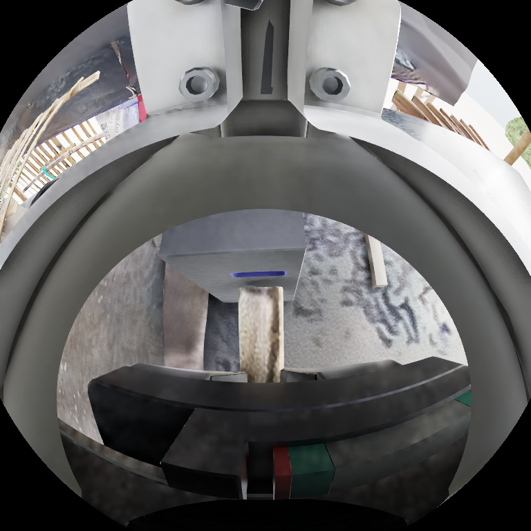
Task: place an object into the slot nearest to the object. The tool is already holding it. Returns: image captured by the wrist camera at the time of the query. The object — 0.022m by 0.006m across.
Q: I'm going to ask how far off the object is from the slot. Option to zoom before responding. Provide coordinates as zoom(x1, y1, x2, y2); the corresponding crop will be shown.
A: zoom(170, 250, 330, 410)
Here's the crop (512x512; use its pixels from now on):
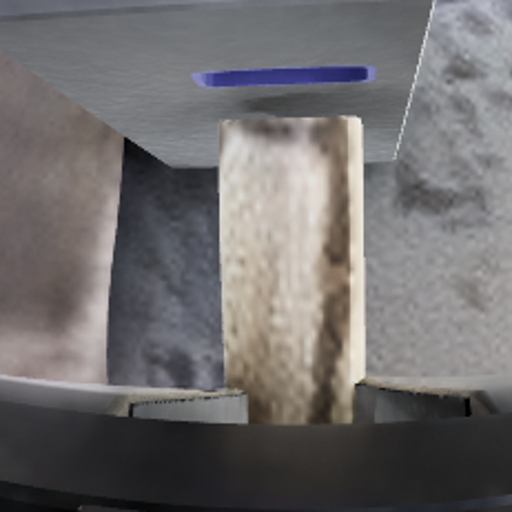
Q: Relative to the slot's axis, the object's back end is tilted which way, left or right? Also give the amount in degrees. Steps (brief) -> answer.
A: Leading end at (286, 118)
30 mm back along its center line: (290, 318)
If it were straight, that would be at (288, 325)
The difference has a component of 1.6 px right
At about 6.96 px/mm, that's 1.6 / 6.96 = 0.2 mm
Its back end leans asin(0.2 / 30) = 0° that way
=> 0°
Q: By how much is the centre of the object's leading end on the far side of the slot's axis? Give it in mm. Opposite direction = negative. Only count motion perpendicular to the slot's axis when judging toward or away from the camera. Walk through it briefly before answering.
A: Leading end at (286, 118), slot at (283, 76)
Gap along the axis ≈ 3.8 mm
Pushed straight in, it lands at (286, 94)
Its miss has a component of 17.4 px farther from the camera
Scale that way ≈ 2.09 px/mm
Offset = 17.4 / 2.09 = 8.3 mm
=> +8.3
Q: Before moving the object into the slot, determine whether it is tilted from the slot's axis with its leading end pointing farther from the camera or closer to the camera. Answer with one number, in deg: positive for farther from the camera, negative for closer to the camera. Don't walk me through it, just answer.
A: -13
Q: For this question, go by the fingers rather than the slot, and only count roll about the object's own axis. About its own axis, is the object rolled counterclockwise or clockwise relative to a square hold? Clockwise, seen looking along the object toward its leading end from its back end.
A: counterclockwise
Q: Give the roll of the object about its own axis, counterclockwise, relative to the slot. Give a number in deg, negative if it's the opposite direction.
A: +22
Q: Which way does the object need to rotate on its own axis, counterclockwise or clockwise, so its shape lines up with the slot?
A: clockwise
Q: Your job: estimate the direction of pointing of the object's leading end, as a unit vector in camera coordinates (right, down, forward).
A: [-0.02, -0.99, 0.14]
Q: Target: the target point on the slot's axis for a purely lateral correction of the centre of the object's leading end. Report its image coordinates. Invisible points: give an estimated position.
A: (283, 103)
